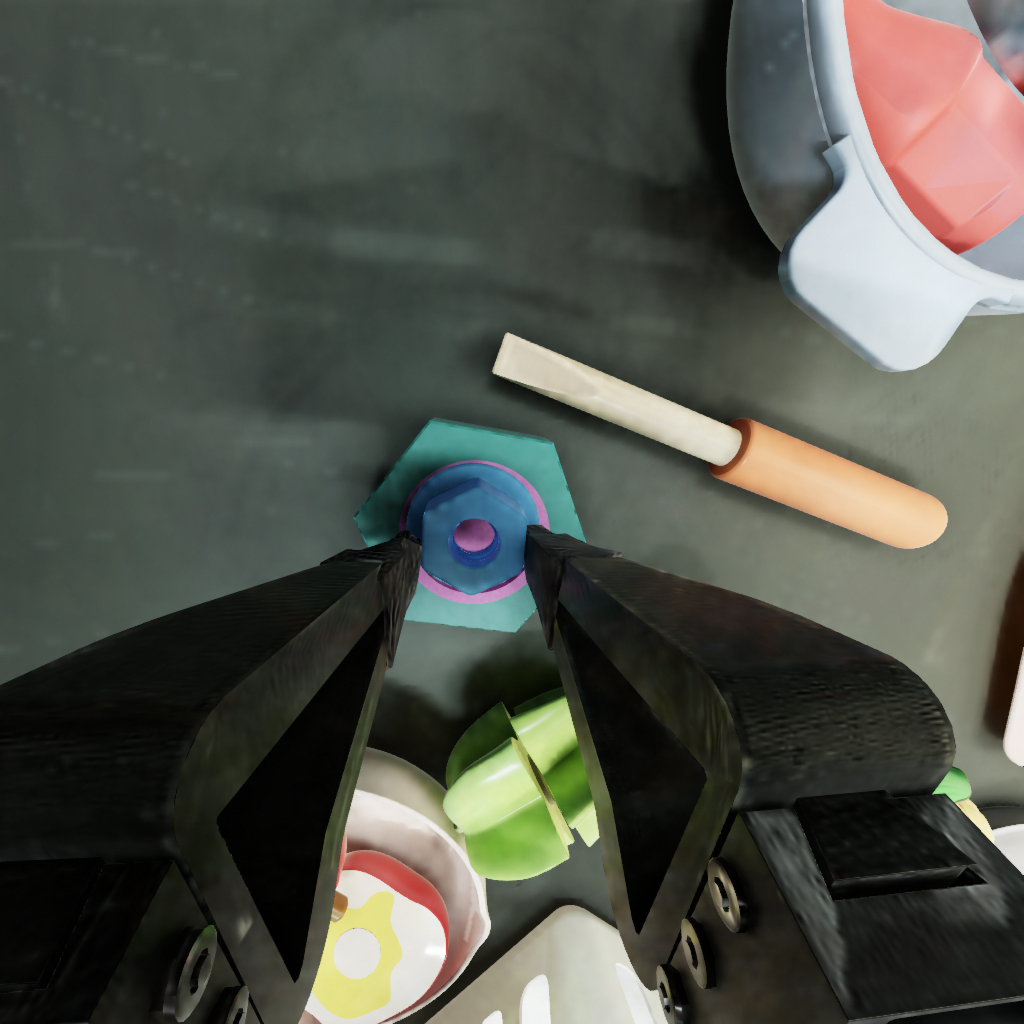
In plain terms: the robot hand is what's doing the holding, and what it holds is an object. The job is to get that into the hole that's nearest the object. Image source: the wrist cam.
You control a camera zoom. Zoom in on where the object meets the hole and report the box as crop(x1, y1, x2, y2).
crop(380, 400, 620, 640)
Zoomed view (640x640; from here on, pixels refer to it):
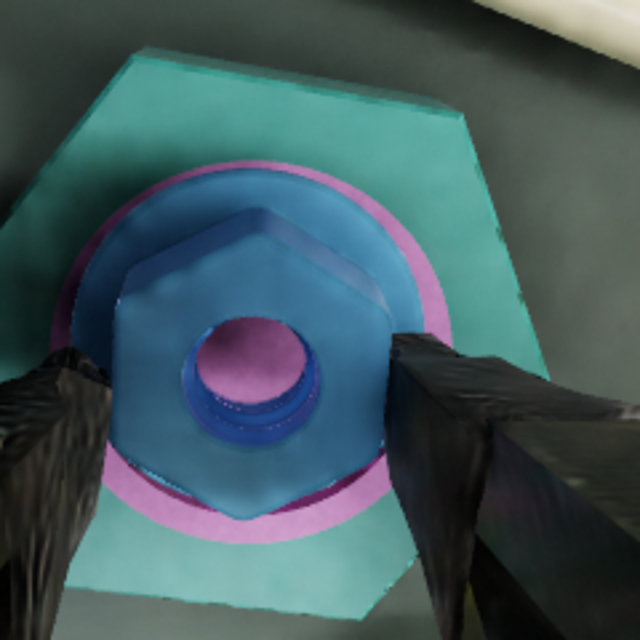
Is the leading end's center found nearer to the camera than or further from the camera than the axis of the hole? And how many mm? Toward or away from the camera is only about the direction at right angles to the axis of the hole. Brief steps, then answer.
Leading end at x=250, y=338, hole at x=254, y=360
Gap along the axis ≈ 7.1 mm
Pushed straight in, it lands at x=250, y=319
Its miss has a component of 41.5 px nearer to the camera
Scale that way ≈ 9.04 px/mm
Offset = 41.5 / 9.04 = 4.6 mm
Answer: nearer, 4.6 mm
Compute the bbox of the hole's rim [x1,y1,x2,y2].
[83, 195, 420, 515]
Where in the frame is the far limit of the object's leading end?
x=255, y=498
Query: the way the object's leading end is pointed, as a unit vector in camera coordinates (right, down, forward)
[-0.09, -0.27, 0.96]
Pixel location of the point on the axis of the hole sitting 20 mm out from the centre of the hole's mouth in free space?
x=256, y=428
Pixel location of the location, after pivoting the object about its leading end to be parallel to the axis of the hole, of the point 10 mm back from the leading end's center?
x=251, y=370
